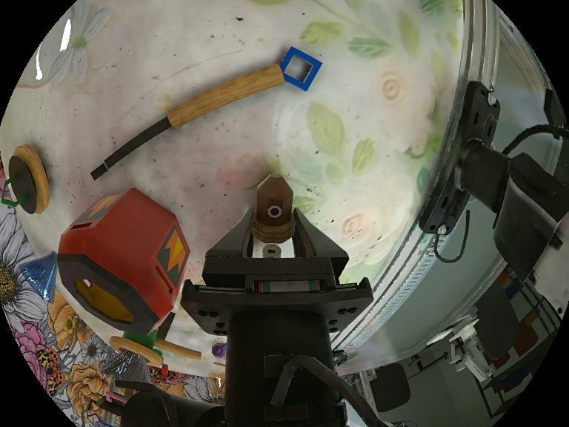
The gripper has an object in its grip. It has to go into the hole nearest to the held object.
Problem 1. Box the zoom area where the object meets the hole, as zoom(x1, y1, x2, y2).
zoom(220, 210, 320, 310)
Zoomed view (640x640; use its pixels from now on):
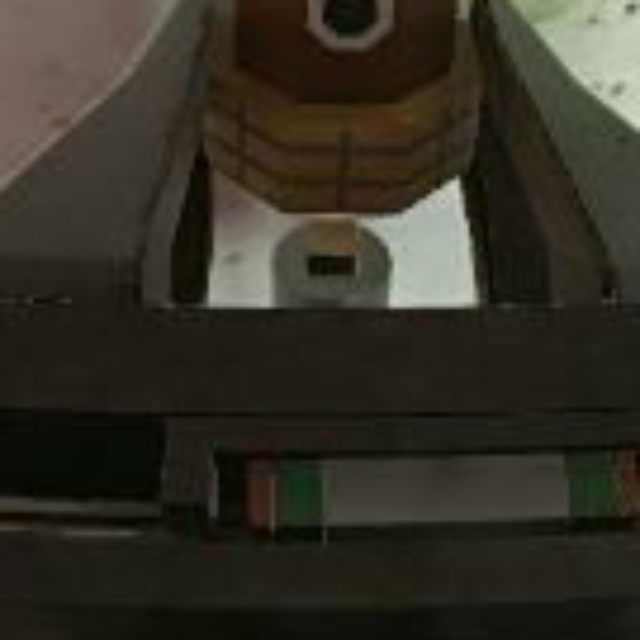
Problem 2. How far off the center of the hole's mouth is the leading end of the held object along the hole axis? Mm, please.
9 mm
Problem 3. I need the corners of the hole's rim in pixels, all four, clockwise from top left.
(305, 242), (356, 242), (359, 276), (307, 277)
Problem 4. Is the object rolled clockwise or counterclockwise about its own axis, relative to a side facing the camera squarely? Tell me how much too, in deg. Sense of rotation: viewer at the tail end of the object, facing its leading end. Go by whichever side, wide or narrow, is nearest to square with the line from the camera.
Hard to tell from this view: somewhere between 23° clockwise and 13° counterclockwise. A closer look or another angle would help.
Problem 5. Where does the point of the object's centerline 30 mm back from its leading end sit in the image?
(341, 65)
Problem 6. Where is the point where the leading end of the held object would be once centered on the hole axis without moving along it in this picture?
(333, 215)
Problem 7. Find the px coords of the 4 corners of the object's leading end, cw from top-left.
(307, 224), (355, 225), (356, 255), (308, 255)
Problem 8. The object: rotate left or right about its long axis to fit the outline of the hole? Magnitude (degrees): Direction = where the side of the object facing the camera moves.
Unclear from this view: probably between 12° left and 25° right. I'd look again from closer, or from another side.
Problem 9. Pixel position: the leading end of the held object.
(332, 240)
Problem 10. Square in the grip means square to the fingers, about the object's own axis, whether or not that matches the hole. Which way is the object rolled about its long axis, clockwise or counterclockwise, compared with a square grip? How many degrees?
Hard to tell from this view: probably between 17° clockwise and 20° counterclockwise. I'd look again from closer, or from another side.
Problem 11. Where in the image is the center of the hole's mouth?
(332, 259)
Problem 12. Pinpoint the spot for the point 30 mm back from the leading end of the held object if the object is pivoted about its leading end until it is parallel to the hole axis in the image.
(338, 69)
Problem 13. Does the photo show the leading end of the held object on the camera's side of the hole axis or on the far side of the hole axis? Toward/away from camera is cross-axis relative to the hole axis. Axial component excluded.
Camera's side
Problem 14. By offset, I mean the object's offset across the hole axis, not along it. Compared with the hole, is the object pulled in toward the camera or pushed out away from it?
Pulled in
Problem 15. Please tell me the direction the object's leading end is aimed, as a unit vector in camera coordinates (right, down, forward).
[-0.07, 0.87, 0.49]
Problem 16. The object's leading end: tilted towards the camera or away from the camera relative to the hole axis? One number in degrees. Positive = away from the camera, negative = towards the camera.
-2
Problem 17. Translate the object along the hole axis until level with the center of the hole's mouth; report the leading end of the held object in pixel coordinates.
(330, 283)
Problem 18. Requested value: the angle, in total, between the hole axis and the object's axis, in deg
2°
